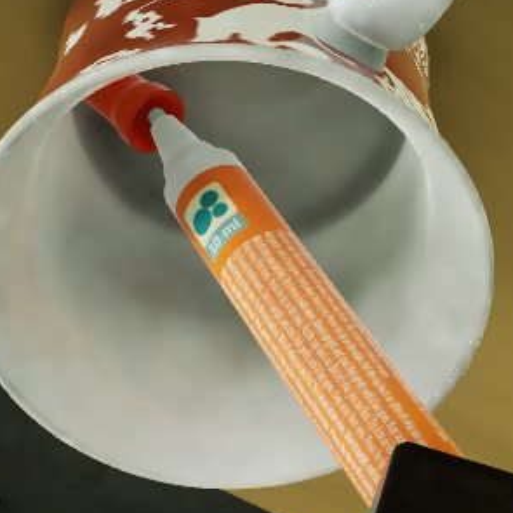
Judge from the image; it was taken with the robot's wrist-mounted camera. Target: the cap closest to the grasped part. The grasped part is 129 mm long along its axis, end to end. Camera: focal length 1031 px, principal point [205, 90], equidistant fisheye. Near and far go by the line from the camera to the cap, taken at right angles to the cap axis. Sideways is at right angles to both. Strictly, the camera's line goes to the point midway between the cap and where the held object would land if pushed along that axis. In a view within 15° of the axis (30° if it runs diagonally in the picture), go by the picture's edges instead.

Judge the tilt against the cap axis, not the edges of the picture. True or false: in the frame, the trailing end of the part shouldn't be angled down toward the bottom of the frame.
True
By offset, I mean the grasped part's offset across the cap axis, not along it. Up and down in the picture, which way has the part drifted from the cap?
Up
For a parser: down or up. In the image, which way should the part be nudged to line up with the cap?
down
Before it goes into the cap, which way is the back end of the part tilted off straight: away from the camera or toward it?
The back end is tilted 3° toward the camera.
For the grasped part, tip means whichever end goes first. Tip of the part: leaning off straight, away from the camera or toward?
Away
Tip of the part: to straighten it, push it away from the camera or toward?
Toward
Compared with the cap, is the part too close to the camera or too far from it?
Too close
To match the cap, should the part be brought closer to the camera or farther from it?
Farther
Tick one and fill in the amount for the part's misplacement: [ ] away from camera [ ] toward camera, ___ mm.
Toward camera, 4.3 mm
